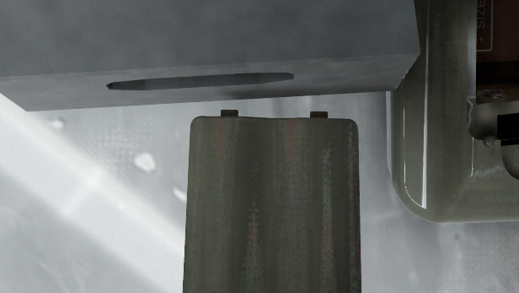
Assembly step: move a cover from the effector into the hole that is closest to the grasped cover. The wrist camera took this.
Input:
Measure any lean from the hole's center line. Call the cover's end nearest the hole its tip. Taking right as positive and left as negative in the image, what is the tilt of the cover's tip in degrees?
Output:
4°

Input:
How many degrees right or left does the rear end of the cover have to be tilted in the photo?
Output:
4° right.

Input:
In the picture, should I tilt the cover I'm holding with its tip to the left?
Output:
Yes

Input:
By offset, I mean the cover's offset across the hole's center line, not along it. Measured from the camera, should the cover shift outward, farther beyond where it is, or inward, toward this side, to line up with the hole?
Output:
Inward

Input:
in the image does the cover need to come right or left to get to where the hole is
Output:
left
